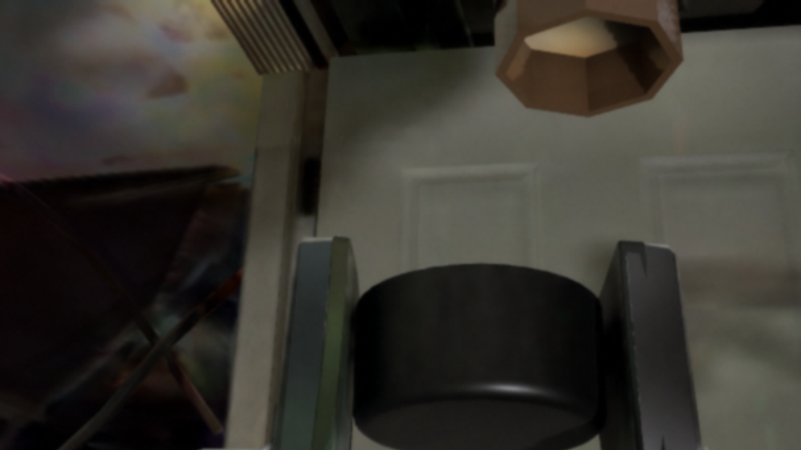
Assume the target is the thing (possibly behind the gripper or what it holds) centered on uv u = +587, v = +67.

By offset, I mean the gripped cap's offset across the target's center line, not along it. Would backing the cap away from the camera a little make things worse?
Yes
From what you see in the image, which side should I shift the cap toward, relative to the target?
The right
